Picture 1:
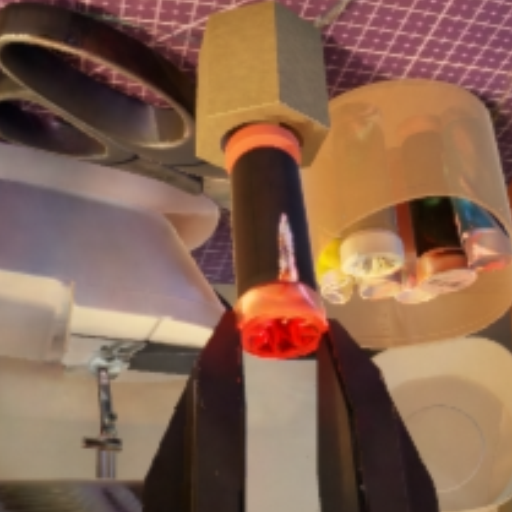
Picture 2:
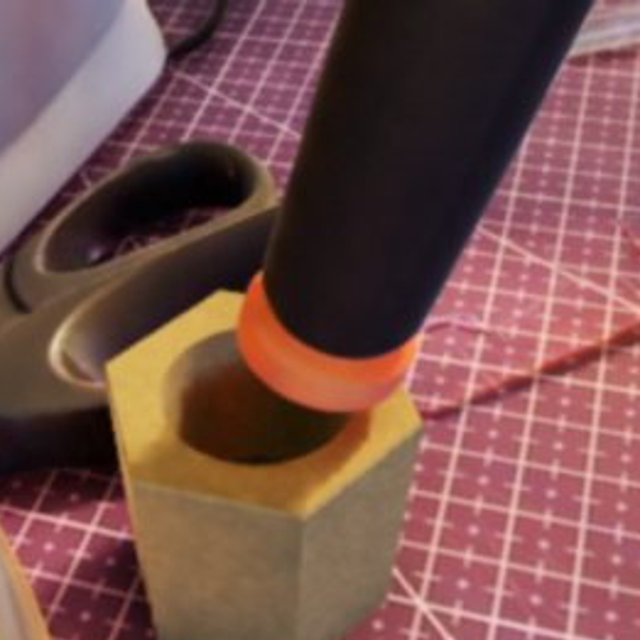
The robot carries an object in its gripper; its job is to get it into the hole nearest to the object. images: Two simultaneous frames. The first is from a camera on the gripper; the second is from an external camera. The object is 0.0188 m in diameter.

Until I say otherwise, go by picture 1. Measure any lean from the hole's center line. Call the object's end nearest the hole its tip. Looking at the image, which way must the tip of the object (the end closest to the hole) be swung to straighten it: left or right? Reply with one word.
right
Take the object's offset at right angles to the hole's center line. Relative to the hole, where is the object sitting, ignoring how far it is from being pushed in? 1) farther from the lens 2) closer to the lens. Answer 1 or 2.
2
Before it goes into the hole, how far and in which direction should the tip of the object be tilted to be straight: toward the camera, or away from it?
14° toward the camera
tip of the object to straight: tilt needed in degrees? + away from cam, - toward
-14°
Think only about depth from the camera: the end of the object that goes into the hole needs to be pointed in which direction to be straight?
Toward the camera
